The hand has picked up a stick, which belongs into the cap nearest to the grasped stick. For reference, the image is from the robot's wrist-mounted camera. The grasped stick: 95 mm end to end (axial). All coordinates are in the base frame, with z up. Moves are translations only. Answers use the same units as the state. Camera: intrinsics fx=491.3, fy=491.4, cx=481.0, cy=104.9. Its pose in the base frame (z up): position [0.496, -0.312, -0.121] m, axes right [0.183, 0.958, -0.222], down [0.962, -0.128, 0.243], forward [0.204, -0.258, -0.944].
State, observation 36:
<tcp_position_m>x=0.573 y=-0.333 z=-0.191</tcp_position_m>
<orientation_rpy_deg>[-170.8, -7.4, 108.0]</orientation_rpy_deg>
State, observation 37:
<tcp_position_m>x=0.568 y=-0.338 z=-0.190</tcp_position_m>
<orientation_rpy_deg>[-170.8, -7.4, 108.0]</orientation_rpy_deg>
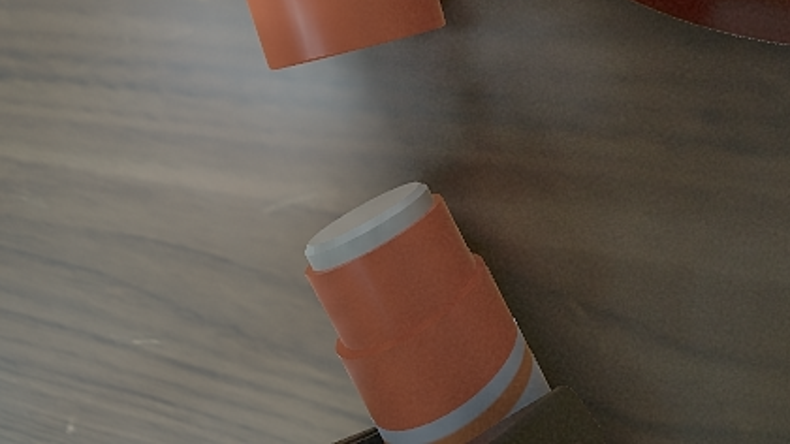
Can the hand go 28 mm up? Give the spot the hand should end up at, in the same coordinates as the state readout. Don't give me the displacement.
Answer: x=0.568 y=-0.338 z=-0.162
